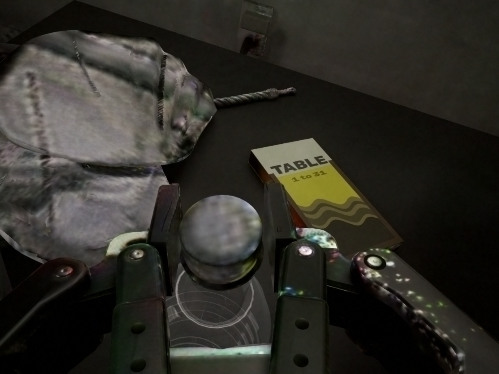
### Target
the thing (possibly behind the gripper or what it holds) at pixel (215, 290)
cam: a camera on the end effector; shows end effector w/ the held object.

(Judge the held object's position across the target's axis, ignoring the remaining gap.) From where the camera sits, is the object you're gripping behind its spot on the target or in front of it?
Behind
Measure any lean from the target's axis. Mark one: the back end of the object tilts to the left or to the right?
left
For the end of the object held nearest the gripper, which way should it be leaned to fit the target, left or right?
right
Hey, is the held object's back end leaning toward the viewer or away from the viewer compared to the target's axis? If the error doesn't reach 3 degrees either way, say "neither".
toward
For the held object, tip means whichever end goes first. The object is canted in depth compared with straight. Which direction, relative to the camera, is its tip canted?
Away from the camera
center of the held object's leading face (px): [222, 251]
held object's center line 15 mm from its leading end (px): [220, 232]
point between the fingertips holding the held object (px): [223, 204]
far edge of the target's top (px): [224, 255]
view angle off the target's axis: 32 degrees
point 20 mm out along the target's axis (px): [222, 263]
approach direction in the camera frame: [-0.19, 0.70, 0.69]
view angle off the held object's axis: 28 degrees
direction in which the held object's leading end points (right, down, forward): [-0.02, 0.59, 0.80]
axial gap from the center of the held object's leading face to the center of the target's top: 2.26 cm
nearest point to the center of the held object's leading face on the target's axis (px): [223, 259]
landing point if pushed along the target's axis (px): [214, 283]
